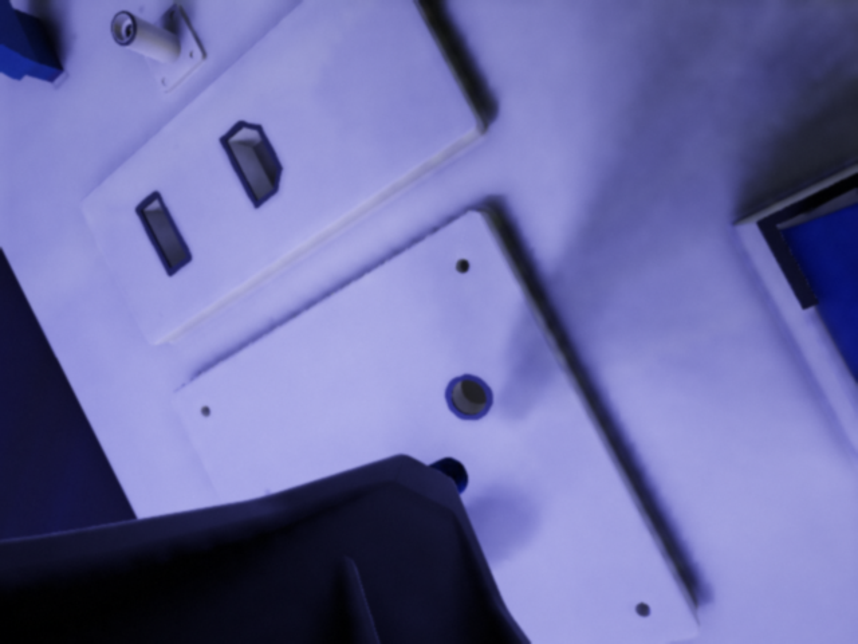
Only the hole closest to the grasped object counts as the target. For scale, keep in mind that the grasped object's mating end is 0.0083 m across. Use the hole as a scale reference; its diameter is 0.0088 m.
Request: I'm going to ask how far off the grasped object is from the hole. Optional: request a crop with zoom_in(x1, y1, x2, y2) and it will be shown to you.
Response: zoom_in(360, 340, 550, 530)
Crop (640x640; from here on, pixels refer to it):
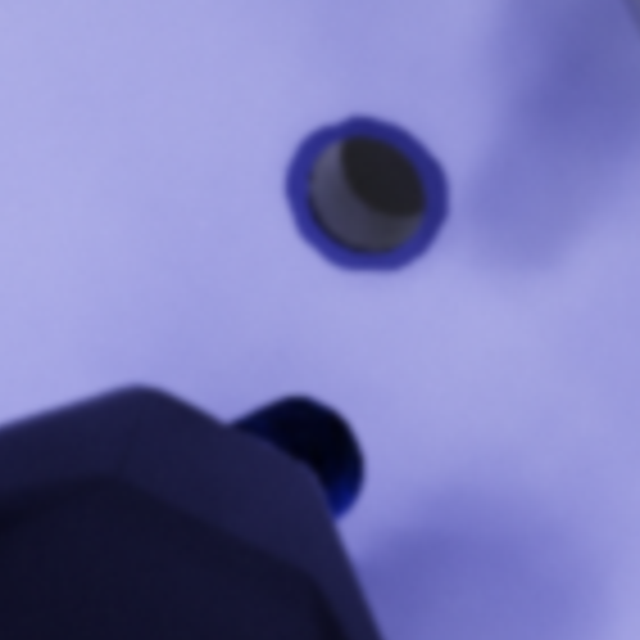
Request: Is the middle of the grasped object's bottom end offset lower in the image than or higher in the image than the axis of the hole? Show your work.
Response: Leading end at (305, 459), hole at (365, 195)
Gap along the axis ≈ 18.9 mm
Pushed straight in, it lands at (379, 349)
Its miss has a component of 151.7 px down in the image
Scale that way ≈ 13.14 px/mm
Offset = 151.7 / 13.14 = 11.5 mm
Answer: lower
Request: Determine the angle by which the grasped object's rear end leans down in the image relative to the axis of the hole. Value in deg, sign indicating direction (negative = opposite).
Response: -8
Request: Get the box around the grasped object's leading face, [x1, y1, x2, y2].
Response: [247, 394, 365, 524]
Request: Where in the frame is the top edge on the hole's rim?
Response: (366, 136)
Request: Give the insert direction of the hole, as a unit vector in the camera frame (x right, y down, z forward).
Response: [0.32, -0.15, 0.93]
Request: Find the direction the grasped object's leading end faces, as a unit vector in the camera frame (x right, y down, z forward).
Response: [0.47, 0.01, 0.88]
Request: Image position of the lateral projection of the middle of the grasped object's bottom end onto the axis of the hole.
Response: (288, 281)
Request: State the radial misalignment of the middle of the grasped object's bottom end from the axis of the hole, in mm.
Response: 11.6 mm
